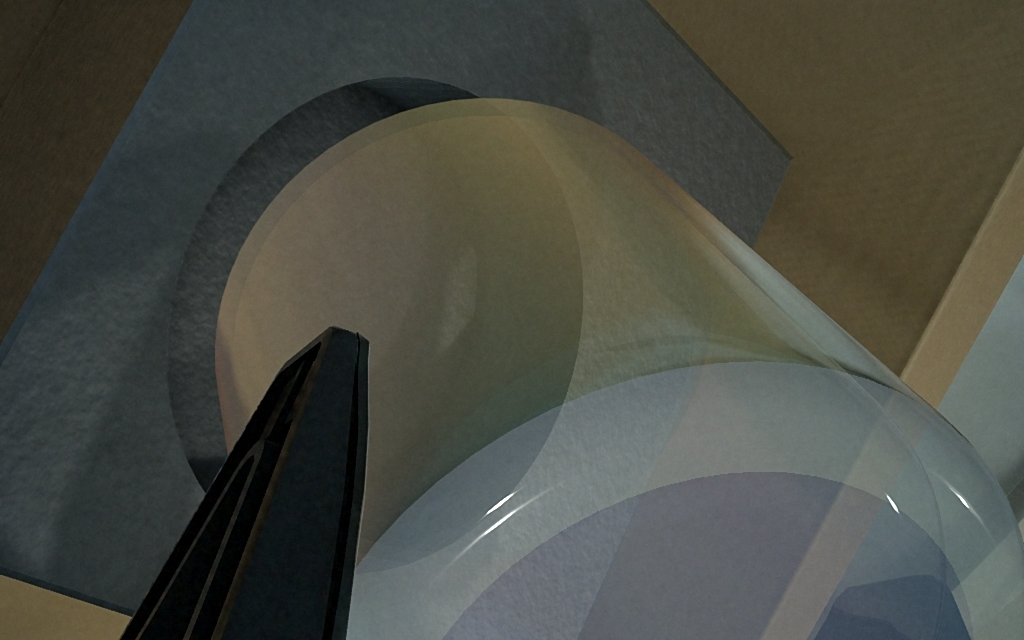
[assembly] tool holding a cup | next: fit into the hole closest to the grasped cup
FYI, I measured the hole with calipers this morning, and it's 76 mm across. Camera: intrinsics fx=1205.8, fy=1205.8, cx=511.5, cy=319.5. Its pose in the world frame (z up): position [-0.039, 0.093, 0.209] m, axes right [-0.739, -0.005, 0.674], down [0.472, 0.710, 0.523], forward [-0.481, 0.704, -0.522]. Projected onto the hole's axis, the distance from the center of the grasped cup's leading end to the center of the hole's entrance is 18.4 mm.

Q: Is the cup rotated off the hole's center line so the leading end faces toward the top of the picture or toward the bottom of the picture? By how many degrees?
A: up, 19°
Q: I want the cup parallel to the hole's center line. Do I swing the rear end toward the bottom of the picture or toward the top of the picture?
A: up
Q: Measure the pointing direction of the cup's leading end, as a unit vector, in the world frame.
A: [-0.42, 0.36, -0.83]
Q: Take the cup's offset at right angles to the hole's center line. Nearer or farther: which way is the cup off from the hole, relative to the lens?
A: Nearer
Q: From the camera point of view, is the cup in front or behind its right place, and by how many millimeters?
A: In front, 1 mm
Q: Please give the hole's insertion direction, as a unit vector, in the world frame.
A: [0.04, 0.41, -0.91]
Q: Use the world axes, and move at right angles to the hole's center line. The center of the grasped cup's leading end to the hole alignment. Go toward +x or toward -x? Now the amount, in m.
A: 0.000 m
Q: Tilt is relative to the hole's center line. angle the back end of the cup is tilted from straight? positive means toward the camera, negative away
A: +20°
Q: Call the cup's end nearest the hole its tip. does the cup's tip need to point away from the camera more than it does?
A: no
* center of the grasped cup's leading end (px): (475, 349)
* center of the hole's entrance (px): (402, 331)
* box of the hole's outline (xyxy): [166, 77, 582, 573]
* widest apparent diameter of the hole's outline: 505 px
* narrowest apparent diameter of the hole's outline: 405 px
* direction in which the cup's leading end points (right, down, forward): [-0.25, -0.38, 0.89]
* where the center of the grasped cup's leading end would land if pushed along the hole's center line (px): (399, 327)
